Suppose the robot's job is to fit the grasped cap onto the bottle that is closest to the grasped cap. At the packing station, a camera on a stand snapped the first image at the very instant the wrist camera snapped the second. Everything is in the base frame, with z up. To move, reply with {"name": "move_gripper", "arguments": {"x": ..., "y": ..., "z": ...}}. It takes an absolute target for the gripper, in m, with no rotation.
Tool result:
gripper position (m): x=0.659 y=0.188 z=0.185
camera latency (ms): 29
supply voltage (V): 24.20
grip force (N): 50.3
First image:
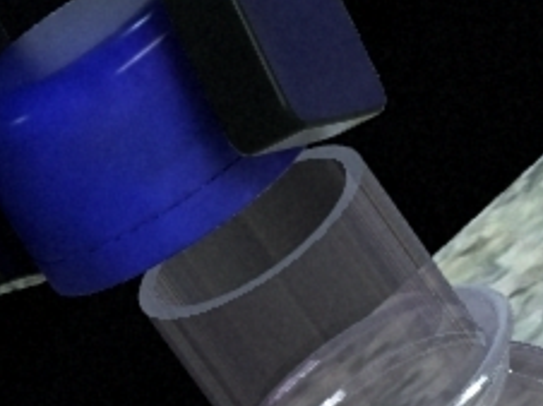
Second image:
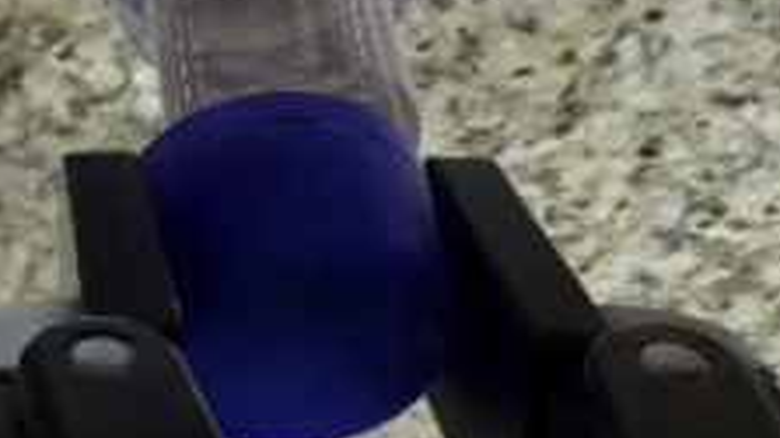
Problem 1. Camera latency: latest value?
29 ms
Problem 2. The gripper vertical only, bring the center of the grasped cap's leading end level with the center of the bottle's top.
{"name": "move_gripper", "arguments": {"x": 0.659, "y": 0.188, "z": 0.179}}
